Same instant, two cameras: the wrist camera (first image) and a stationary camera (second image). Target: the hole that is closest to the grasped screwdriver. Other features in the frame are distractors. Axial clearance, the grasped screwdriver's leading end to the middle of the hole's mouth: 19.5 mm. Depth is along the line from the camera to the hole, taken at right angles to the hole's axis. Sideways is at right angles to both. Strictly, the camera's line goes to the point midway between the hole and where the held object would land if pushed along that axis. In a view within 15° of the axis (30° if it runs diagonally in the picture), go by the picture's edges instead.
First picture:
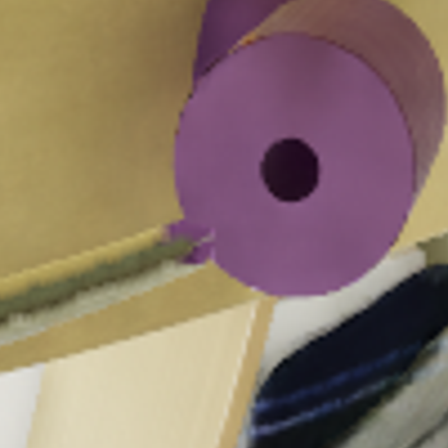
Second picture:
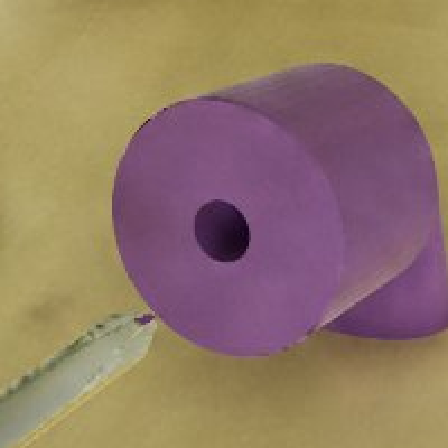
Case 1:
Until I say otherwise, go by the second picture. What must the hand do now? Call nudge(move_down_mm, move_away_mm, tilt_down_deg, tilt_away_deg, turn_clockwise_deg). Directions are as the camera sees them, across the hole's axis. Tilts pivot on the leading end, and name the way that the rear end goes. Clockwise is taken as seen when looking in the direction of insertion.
nudge(-5.4, -0.2, -6, -12, 0)
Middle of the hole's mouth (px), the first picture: (290, 170)
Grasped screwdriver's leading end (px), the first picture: (208, 237)
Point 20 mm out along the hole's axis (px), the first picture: (246, 224)
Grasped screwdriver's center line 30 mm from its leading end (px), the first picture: (62, 291)
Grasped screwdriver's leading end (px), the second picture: (149, 319)
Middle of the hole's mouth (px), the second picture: (221, 231)
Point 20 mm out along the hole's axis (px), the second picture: (125, 277)
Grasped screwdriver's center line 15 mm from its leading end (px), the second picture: (54, 388)
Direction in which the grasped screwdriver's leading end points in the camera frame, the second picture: [0.49, -0.43, 0.76]
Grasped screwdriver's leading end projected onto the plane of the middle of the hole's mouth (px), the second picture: (240, 270)
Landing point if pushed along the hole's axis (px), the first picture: (254, 184)
